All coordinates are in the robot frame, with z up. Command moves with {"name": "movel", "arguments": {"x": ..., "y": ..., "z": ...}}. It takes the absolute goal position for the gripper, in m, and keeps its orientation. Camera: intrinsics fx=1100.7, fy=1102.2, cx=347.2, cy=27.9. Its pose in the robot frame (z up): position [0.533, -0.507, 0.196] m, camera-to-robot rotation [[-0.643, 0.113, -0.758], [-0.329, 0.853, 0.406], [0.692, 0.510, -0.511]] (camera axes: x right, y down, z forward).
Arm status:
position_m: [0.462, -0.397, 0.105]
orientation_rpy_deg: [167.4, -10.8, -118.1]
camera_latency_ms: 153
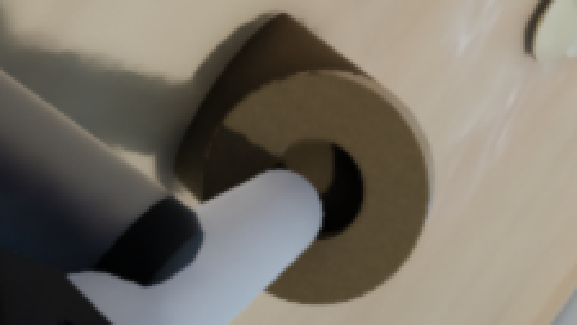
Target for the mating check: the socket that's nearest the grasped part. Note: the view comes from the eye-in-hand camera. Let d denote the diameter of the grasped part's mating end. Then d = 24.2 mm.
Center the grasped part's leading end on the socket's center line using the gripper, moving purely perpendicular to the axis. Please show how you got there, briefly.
Now at [0.462, -0.397, 0.105]
Move by [-0.005, -0.009, 0.004]
x: 0.462 - 0.005 = 0.457
y: -0.397 - 0.009 = -0.406
z: 0.105 + 0.004 = 0.109
Final answer: {"name": "movel", "arguments": {"x": 0.457, "y": -0.406, "z": 0.109}}

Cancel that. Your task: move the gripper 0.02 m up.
{"name": "movel", "arguments": {"x": 0.462, "y": -0.397, "z": 0.125}}
